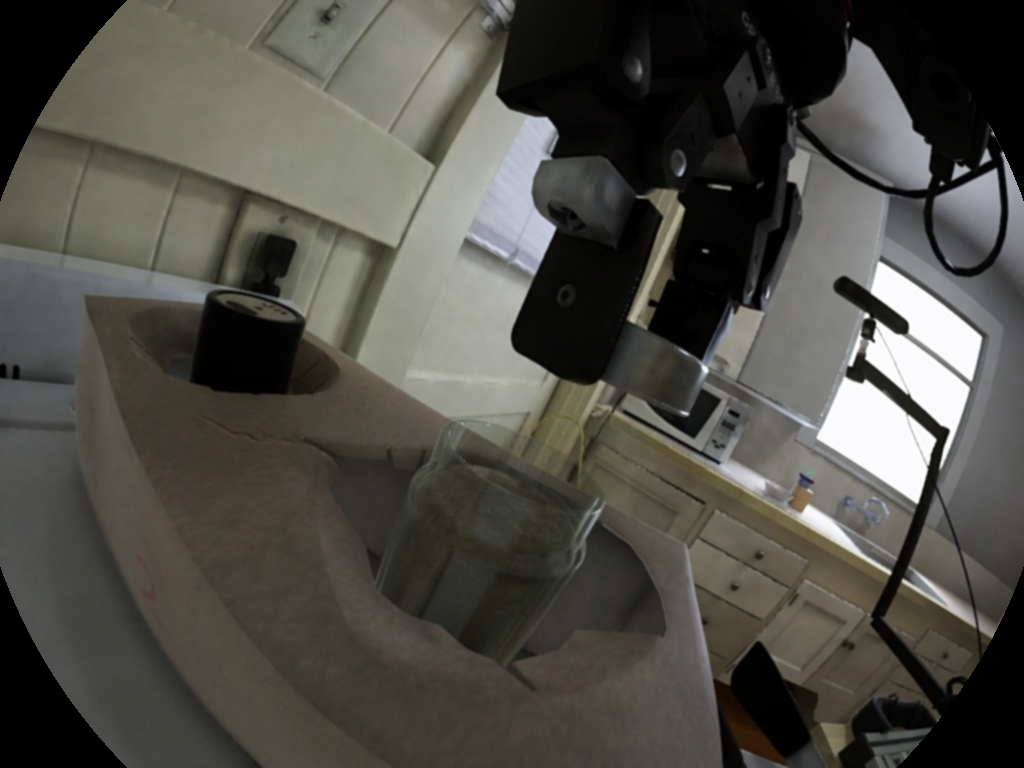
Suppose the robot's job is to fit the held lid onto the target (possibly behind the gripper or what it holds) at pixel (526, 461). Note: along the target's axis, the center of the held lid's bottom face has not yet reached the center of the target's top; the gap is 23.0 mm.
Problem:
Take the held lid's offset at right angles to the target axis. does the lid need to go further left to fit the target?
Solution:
yes

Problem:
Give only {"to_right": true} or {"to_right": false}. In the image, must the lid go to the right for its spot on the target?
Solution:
{"to_right": false}

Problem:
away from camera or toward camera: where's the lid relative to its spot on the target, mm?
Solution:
away from camera, 18.4 mm

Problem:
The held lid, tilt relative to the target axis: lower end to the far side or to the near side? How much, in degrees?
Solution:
far side, 1.1°
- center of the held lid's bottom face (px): (608,376)
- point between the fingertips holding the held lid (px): (606,393)
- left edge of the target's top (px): (449,421)
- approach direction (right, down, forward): [-0.40, 0.90, 0.17]
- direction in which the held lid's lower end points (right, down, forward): [-0.40, 0.90, 0.19]
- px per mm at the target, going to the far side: 1.6
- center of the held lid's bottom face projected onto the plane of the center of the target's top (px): (569,456)
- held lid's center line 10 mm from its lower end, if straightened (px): (625,340)
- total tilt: 1.1°
